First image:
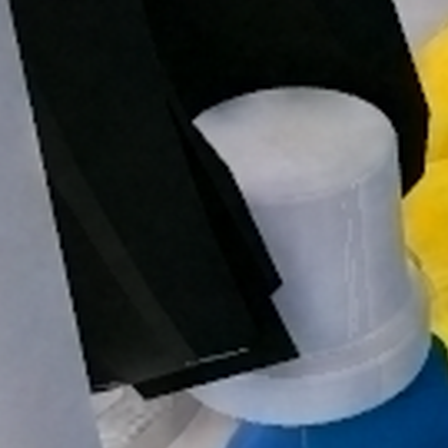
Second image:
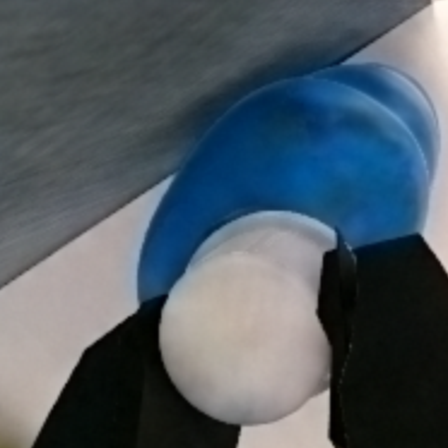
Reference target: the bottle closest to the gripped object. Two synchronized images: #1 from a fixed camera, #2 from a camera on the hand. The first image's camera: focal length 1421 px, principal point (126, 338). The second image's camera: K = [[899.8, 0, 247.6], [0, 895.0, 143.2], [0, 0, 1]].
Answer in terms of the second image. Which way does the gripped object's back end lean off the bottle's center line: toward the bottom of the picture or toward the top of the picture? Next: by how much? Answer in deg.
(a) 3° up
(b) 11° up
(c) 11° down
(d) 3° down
a
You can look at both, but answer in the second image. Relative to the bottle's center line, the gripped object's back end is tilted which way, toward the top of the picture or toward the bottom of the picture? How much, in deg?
3° up
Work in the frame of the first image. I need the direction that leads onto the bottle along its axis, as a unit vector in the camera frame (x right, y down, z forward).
[0.16, 0.82, 0.55]
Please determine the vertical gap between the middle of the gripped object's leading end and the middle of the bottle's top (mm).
3.4
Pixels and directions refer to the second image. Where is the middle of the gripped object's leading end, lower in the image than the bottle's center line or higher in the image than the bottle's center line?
Lower
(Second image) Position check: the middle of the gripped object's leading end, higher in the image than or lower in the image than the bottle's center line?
Lower
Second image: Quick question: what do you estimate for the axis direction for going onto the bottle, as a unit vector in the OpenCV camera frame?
[0.22, -0.07, 0.97]
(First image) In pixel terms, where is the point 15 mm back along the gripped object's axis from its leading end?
(288, 216)
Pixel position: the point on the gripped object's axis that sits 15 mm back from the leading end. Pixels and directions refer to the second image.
(256, 324)
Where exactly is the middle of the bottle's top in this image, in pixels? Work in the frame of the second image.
(239, 271)
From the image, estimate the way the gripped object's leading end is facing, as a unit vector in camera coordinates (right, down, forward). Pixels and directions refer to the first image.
[0.14, 0.80, 0.59]
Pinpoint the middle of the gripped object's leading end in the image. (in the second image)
(278, 302)
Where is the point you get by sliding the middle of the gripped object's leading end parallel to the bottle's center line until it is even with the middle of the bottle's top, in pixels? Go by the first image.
(302, 372)
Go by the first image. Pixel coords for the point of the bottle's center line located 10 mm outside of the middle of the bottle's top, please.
(364, 273)
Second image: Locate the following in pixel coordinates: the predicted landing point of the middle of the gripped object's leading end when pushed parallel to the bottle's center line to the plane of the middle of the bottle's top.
(282, 296)
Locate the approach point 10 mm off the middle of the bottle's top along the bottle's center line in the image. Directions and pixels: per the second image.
(222, 287)
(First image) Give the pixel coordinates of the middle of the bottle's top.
(371, 358)
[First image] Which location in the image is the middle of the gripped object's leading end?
(299, 344)
